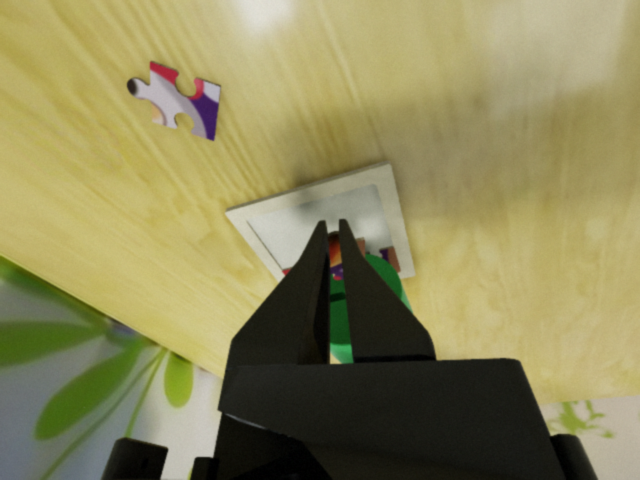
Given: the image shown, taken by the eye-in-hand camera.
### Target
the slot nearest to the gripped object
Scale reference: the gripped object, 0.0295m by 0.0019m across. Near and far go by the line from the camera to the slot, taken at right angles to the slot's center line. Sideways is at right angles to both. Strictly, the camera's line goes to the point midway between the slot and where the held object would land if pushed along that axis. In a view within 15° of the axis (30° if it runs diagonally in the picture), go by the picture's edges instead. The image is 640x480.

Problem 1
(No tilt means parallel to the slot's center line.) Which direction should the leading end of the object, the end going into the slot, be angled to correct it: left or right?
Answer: right

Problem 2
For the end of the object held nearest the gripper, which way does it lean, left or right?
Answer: right

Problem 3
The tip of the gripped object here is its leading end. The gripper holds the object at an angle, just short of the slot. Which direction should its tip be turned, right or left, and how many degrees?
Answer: Right, 10 degrees

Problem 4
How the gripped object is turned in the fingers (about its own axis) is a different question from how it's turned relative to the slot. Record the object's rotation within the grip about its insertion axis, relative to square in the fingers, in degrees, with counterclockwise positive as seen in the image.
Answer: +9°

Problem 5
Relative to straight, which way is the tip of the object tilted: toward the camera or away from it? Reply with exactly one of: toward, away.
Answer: away

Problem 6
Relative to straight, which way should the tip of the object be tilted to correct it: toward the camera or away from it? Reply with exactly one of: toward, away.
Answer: toward

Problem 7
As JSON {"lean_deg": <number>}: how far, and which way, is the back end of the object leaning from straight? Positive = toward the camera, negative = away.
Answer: {"lean_deg": 16}

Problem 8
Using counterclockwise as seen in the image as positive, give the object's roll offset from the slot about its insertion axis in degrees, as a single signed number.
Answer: 8

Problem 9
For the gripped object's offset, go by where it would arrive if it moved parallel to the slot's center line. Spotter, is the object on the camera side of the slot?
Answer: No

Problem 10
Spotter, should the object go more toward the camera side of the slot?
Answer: Yes

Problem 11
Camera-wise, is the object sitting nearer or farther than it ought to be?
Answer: farther
